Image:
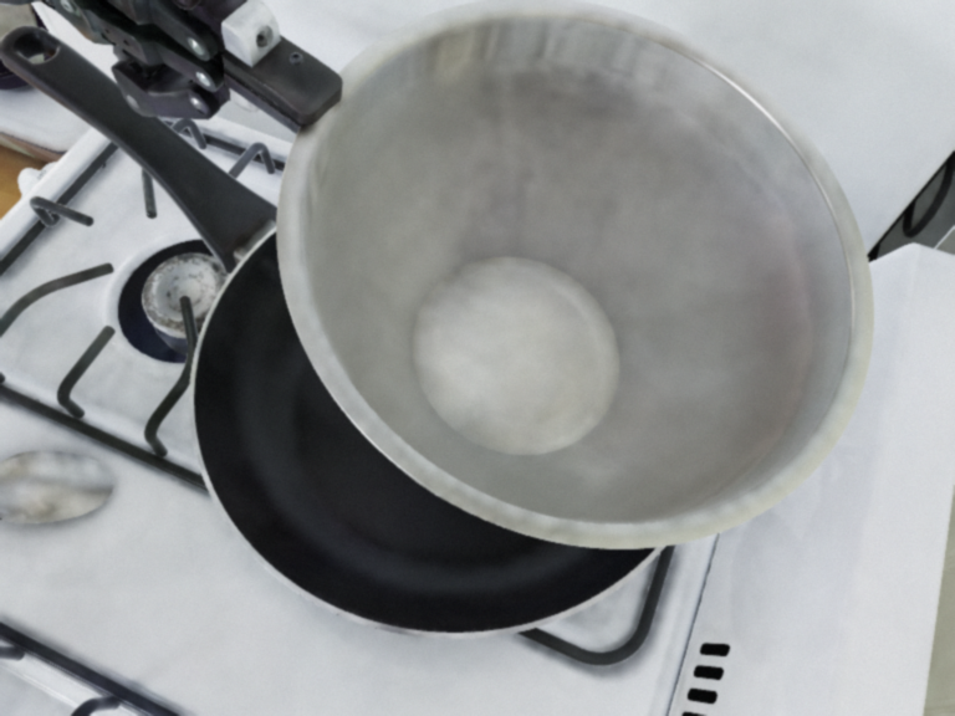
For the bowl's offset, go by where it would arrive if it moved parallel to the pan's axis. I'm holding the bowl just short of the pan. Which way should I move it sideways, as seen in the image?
Left.
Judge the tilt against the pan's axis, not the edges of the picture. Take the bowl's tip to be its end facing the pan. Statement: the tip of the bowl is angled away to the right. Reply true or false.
false
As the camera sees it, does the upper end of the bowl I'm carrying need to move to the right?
No
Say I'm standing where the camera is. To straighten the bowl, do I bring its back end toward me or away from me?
Away
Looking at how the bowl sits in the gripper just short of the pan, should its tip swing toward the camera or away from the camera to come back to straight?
Its tip should swing 6.7° toward the camera.
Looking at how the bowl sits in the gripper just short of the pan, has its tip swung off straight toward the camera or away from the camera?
Its tip has swung 6.7° away from the camera.
